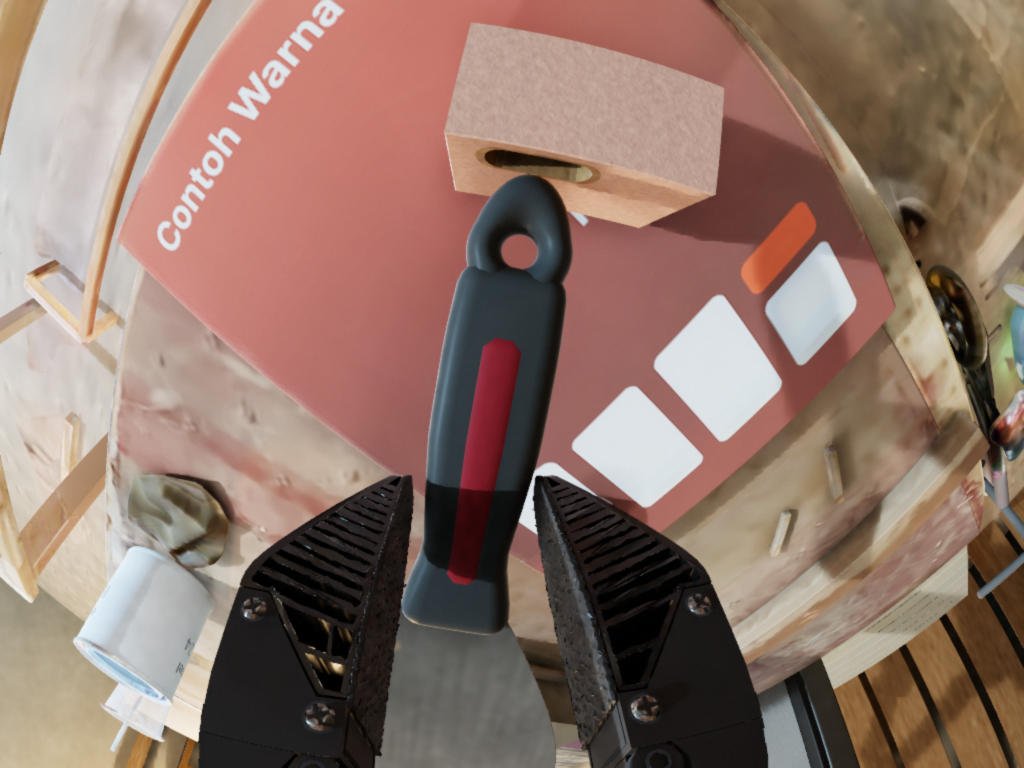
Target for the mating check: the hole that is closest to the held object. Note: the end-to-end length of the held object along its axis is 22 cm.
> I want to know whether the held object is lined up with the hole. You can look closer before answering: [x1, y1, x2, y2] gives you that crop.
[360, 80, 840, 560]
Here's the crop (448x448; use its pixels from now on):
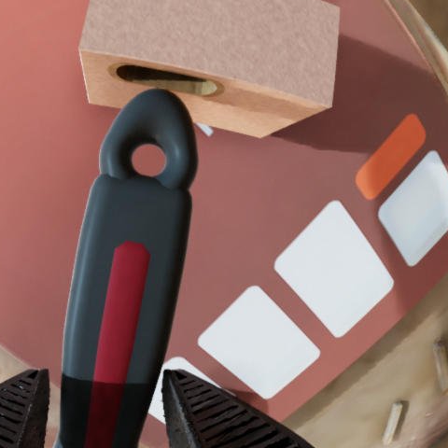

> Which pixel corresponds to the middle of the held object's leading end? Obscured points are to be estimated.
(162, 89)

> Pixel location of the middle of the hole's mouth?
(166, 80)

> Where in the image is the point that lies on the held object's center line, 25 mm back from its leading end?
(146, 175)

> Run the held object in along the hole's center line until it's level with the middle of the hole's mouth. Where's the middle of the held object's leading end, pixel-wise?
(163, 81)

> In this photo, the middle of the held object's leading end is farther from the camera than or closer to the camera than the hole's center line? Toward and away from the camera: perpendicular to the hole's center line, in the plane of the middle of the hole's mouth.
farther

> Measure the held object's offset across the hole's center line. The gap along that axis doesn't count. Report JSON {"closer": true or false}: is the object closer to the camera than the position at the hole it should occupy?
{"closer": false}

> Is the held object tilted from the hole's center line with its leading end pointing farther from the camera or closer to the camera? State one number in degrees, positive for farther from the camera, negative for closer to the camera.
+2

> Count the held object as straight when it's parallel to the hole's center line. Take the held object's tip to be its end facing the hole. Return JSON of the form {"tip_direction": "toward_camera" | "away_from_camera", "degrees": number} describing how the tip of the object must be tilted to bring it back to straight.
{"tip_direction": "toward_camera", "degrees": 2}

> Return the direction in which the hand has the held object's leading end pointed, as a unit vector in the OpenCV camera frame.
[0.18, -0.98, -0.11]

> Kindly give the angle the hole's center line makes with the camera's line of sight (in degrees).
72
